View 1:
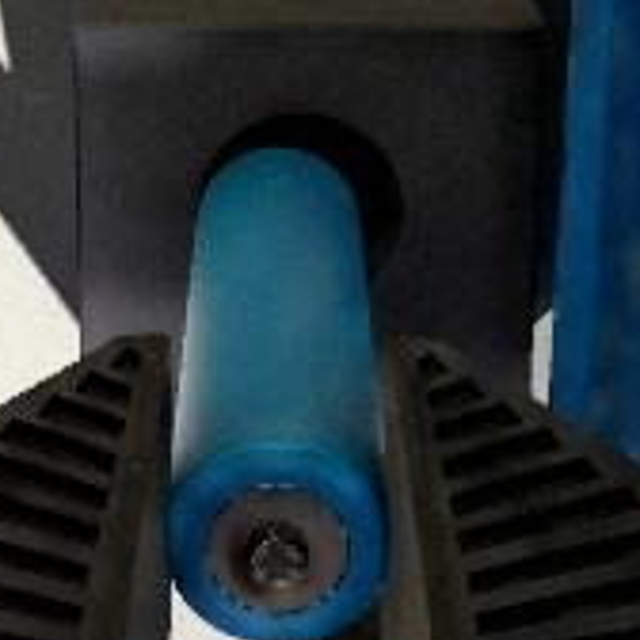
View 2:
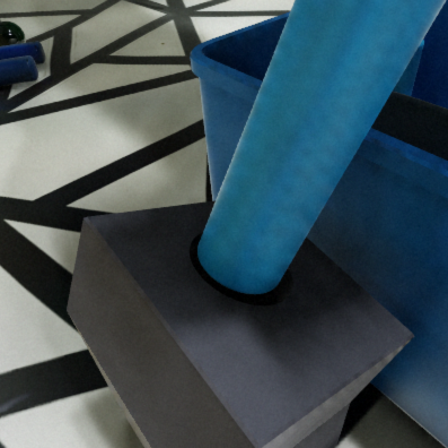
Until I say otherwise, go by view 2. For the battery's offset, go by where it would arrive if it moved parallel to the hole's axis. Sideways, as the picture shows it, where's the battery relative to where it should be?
Too far left
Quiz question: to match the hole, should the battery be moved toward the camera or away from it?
Away from it
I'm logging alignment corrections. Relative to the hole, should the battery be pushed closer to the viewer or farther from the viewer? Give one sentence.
It should be pushed farther from the viewer.
